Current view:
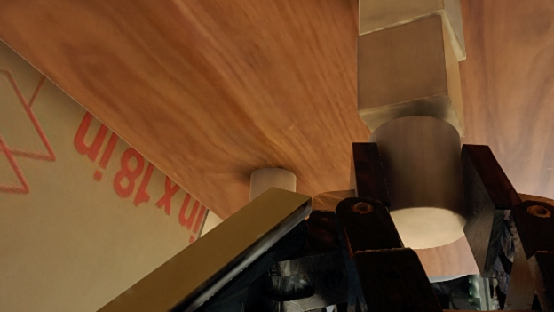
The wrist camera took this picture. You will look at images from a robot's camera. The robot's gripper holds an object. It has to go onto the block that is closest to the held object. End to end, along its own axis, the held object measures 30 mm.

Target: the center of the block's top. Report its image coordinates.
(413, 125)
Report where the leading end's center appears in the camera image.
(413, 141)
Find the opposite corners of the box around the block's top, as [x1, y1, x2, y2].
[355, 93, 467, 152]
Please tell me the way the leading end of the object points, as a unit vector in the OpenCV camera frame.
[0.03, -0.87, 0.50]
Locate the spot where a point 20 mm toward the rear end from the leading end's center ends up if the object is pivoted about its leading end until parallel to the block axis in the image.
(417, 201)
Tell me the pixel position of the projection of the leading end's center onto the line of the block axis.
(414, 147)
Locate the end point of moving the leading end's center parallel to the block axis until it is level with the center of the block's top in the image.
(412, 119)
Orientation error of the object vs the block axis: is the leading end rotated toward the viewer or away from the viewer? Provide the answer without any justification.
Away
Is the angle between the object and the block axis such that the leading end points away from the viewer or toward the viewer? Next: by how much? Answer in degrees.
5.6 degrees away
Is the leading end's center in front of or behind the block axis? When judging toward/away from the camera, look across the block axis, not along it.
In front
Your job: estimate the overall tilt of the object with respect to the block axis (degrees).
5.6
